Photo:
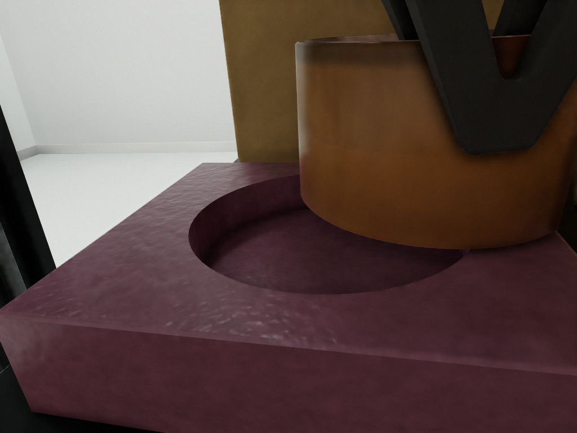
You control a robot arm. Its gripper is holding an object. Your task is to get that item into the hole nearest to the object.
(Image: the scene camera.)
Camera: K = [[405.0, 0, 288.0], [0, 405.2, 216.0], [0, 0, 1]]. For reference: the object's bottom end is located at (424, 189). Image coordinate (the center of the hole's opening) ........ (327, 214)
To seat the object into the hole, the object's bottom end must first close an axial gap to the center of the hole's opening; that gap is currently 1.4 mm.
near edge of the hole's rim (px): (303, 293)
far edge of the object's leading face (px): (415, 153)
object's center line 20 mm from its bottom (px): (430, 129)
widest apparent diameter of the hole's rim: 288 px
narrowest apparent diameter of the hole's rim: 122 px
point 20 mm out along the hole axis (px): (325, 151)
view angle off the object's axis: 69.2 deg
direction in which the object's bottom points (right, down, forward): [0.05, 0.91, 0.42]
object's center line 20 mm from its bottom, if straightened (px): (428, 129)
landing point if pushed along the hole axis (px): (423, 192)

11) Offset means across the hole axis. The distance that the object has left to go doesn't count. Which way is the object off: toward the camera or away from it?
Away from the camera, 20 mm.

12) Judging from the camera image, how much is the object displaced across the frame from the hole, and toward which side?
30 mm toward the right

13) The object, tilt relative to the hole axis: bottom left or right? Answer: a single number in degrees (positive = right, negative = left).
-1.2

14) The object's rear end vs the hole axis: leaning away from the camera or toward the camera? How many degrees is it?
0.8 deg toward
